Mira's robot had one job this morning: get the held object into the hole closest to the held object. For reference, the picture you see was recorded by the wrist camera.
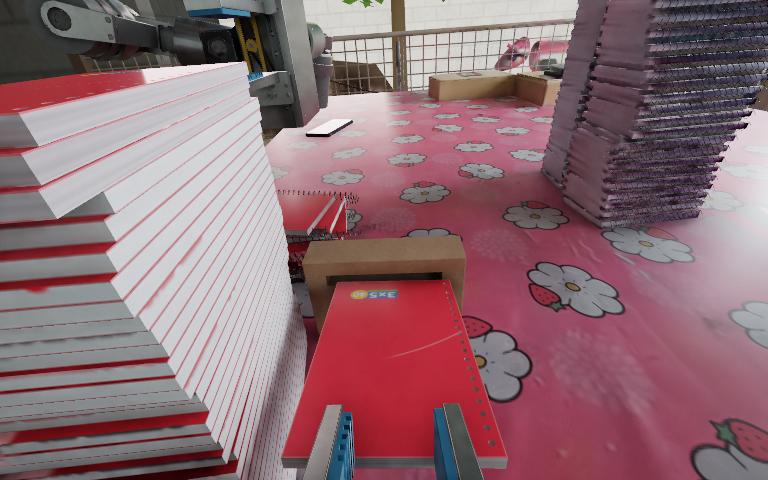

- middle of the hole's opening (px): [383, 279]
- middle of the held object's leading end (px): [393, 284]
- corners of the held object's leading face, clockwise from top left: [337, 281], [449, 279], [449, 286], [338, 288]
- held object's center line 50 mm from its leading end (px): [393, 327]
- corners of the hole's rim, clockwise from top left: [325, 275], [442, 272], [442, 282], [327, 285]
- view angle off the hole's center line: 39 degrees
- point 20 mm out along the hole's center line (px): [382, 297]
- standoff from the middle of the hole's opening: 3 mm
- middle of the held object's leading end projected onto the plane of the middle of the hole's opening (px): [393, 281]
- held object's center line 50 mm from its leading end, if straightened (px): [392, 338]
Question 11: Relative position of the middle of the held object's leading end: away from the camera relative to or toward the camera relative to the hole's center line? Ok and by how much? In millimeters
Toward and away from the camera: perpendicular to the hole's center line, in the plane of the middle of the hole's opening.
away, 2 mm
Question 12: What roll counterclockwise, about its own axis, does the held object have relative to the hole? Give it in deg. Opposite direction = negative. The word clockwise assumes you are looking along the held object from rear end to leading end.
-1
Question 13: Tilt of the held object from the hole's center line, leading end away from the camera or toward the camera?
away
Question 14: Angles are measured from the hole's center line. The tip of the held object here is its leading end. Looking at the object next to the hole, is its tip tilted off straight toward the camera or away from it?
Its tip is tilted off away from the camera.
